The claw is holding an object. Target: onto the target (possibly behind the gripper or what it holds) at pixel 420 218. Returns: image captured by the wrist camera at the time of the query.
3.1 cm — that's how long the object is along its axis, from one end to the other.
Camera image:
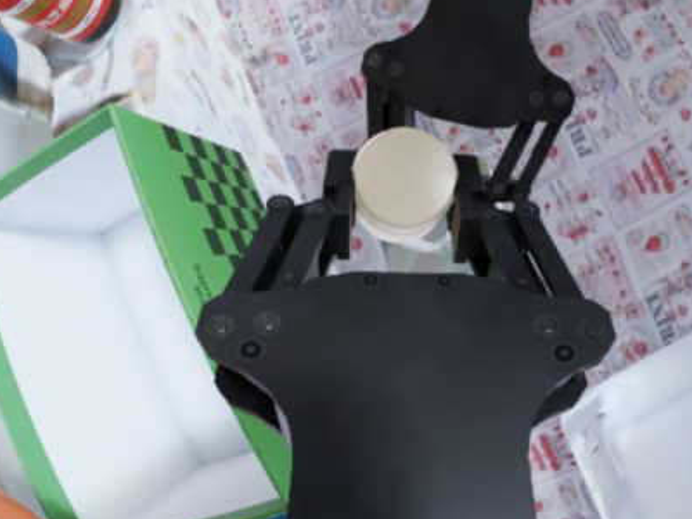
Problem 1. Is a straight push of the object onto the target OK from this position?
No. Swing the object's back end 15° to the left and 11° toward the bottom of the picture, pivoting on its leading end. Move the object 4.9 mm to the right and 6.8 mm toward the bottom of the picture. Then push it straight on.

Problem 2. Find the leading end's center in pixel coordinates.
x=399, y=199

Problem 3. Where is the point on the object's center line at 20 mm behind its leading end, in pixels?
x=403, y=184

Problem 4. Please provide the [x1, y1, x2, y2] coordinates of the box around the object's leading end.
[354, 156, 443, 243]

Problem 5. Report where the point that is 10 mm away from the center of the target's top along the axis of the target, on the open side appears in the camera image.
x=415, y=219

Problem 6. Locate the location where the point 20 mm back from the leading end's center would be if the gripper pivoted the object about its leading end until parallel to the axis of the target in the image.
x=385, y=197

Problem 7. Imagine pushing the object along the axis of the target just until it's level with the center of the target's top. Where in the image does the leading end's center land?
x=407, y=199

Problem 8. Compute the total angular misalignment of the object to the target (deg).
19
